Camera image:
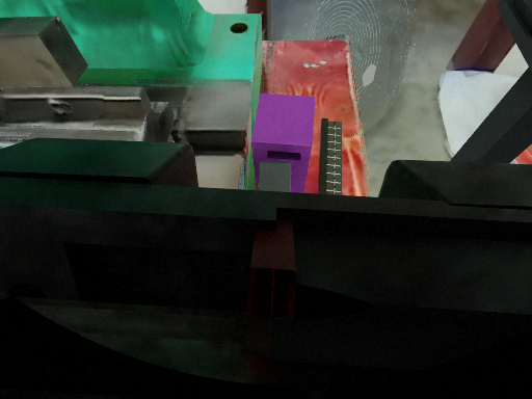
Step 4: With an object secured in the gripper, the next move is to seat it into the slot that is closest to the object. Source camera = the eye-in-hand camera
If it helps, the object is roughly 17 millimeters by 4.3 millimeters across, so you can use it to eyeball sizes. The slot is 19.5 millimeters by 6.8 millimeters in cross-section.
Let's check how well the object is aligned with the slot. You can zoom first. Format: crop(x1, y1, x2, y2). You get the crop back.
crop(220, 110, 330, 220)
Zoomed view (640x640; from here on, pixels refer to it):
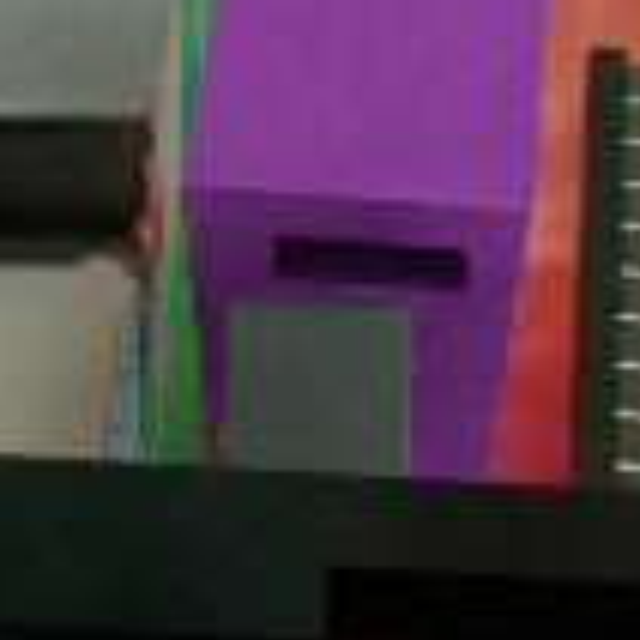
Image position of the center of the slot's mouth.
(367,264)
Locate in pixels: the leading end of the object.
(320,297)
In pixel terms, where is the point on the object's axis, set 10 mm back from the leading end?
(316,399)
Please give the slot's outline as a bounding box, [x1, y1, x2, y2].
[267, 236, 469, 293]
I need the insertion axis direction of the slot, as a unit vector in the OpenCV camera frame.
[0.13, -0.87, 0.48]
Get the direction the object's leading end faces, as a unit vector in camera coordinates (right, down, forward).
[0.04, -0.97, 0.26]
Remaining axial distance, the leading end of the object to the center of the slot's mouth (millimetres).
7 mm
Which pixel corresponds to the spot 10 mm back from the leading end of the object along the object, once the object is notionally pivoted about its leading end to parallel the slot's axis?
(307,387)
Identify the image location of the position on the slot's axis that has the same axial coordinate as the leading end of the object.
(360,326)
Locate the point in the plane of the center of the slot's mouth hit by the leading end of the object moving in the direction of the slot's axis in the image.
(328,233)
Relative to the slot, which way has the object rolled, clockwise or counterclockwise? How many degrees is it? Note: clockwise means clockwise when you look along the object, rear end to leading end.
2.2 deg counterclockwise
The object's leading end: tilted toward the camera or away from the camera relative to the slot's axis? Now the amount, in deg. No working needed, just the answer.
13.6 deg toward
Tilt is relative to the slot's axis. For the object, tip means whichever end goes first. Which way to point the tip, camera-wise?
Away from the camera.
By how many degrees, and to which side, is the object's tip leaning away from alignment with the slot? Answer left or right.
5.3 degrees, left
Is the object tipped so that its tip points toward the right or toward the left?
Its tip points toward the left.
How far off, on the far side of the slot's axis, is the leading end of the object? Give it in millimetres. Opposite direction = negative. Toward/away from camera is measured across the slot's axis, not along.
-4
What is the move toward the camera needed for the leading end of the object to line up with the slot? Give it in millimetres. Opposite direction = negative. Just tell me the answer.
-4
